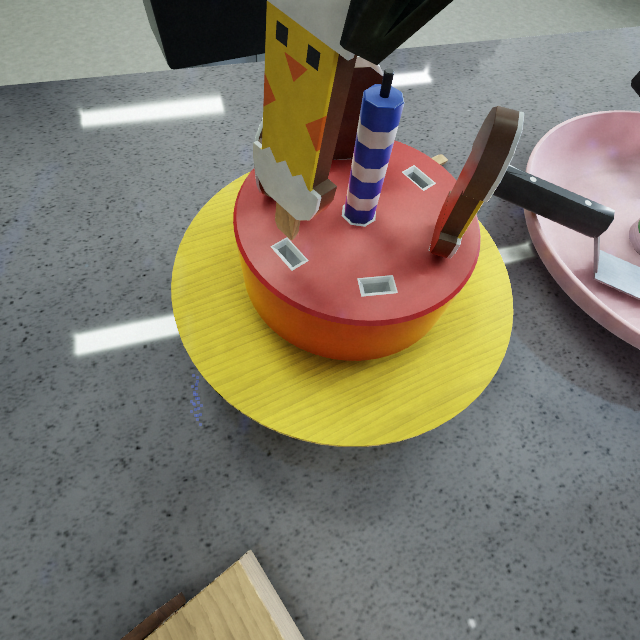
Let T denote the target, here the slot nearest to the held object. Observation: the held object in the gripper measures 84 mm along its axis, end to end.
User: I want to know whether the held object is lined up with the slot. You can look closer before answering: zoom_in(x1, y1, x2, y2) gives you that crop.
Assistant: zoom_in(190, 140, 370, 320)
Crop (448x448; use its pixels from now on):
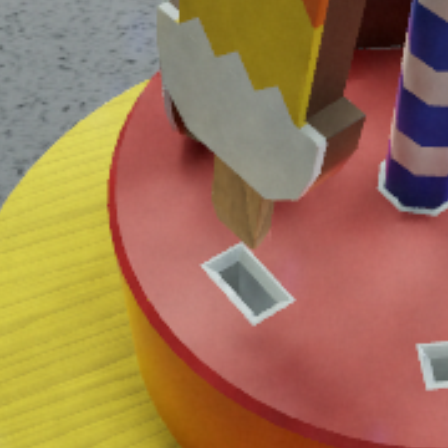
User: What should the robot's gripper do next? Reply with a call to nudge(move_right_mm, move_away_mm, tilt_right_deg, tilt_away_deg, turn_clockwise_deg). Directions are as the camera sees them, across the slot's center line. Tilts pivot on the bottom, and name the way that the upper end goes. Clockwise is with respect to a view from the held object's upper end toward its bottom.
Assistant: nudge(1.3, 2.5, -6, 1, 7)
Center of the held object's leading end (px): [237, 232]
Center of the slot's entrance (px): [247, 282]
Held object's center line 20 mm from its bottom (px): [251, 126]
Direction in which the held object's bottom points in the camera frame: [-0.17, 0.44, 0.88]
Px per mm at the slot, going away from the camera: 5.2
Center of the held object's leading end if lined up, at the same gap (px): [246, 218]
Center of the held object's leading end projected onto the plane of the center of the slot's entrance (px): [239, 296]
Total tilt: 6°
